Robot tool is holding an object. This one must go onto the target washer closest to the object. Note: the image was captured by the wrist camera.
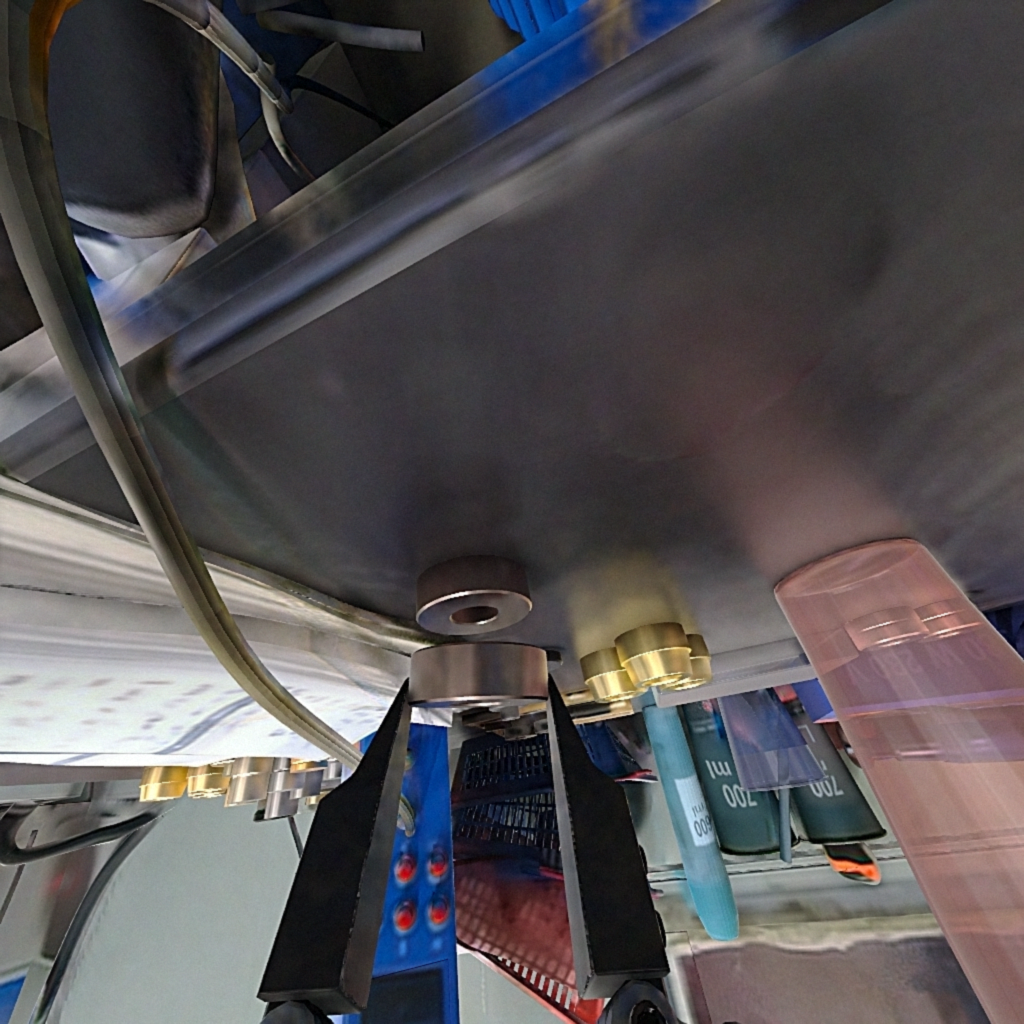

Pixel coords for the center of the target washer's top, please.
(475, 616)

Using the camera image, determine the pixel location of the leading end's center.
(479, 653)

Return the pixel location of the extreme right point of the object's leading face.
(545, 651)

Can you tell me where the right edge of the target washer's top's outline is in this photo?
(532, 609)

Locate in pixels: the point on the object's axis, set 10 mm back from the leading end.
(479, 690)

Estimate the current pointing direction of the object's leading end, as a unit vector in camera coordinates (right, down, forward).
[-0.04, -0.88, 0.48]

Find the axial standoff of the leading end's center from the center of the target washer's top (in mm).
15.8 mm

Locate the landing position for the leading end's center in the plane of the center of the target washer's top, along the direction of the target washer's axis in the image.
(474, 603)

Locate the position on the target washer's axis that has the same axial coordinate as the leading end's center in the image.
(479, 663)

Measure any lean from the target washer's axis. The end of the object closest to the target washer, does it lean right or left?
It leans right.

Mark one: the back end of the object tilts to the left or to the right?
left

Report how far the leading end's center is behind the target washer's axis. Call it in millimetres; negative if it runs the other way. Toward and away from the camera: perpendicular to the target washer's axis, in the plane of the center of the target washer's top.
-11.0

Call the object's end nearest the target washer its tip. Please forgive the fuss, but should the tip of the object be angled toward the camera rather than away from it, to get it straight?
No
